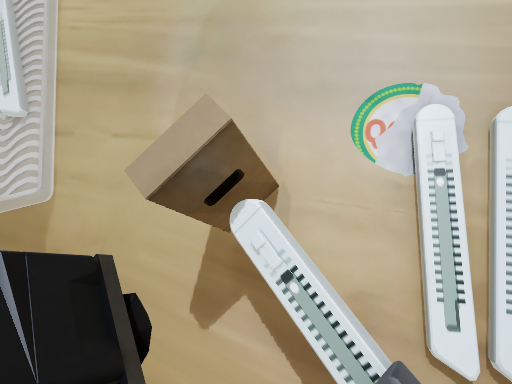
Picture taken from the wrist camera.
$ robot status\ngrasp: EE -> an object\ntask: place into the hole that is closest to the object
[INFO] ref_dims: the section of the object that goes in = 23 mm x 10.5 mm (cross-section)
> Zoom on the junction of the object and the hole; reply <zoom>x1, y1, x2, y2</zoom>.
<zoom>140, 140, 360, 360</zoom>
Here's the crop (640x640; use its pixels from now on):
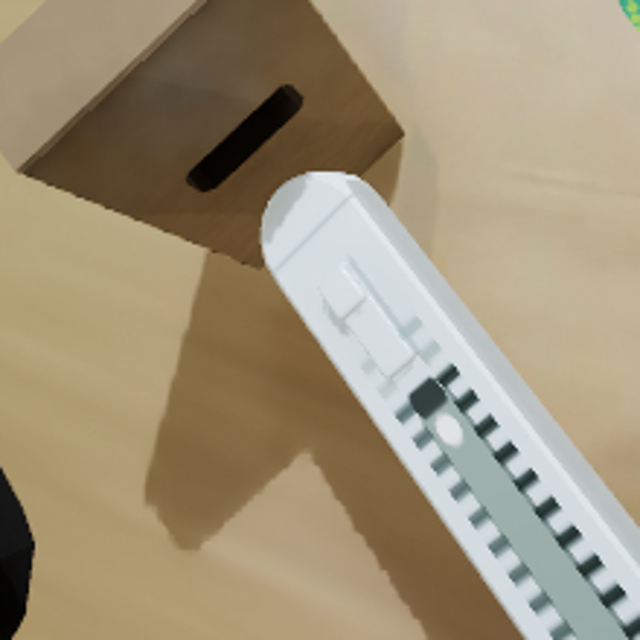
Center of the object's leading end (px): (290, 188)
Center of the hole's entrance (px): (246, 140)
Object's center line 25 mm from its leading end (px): (370, 297)
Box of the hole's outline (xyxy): [185, 85, 302, 192]
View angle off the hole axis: 65°
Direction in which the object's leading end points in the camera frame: [-0.57, -0.73, 0.37]
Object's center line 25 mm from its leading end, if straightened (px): (380, 289)
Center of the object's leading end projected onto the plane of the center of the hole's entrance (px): (255, 147)
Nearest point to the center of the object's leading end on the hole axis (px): (282, 181)
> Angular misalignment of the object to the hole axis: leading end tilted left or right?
Right
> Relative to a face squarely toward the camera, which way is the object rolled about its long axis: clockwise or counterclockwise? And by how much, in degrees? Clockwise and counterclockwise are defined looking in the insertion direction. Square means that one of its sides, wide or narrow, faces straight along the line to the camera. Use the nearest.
24° counterclockwise
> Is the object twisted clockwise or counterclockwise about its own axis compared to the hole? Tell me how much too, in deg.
18° counterclockwise
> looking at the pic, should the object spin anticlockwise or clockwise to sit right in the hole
clockwise
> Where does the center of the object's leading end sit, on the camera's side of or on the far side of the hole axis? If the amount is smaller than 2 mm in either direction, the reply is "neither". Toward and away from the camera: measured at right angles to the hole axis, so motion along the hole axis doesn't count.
Far side
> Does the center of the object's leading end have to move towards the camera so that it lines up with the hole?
Yes
